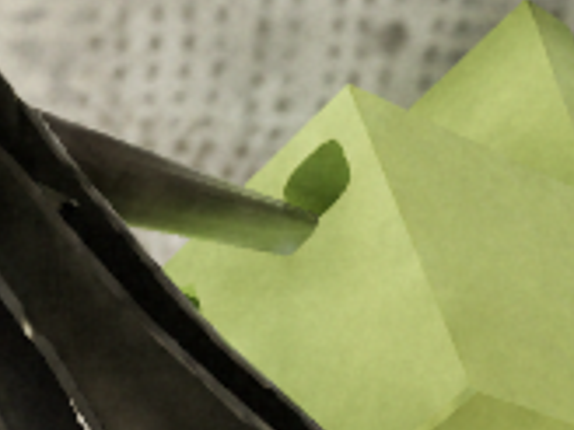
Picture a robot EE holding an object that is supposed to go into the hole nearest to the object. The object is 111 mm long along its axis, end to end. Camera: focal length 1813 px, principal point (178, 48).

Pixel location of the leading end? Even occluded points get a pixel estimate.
(301, 235)
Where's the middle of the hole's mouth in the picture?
(316, 184)
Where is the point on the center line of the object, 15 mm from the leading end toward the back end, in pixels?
(173, 198)
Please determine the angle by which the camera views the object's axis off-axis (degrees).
51
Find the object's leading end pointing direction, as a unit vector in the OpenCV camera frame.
[0.79, 0.27, 0.55]
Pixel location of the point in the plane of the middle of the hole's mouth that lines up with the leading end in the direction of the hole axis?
(320, 242)
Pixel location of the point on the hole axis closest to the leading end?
(297, 176)
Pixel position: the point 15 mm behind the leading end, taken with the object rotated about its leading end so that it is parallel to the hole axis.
(178, 187)
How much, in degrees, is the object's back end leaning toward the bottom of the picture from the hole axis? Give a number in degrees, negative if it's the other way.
4
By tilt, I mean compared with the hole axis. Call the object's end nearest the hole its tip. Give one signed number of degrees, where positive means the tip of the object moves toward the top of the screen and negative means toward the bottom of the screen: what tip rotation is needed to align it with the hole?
-4
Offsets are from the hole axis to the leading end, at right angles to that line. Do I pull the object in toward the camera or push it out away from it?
Push it out away from the camera, 3.7 mm.
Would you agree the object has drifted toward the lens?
Yes
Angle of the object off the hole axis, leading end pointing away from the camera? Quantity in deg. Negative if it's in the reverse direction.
0
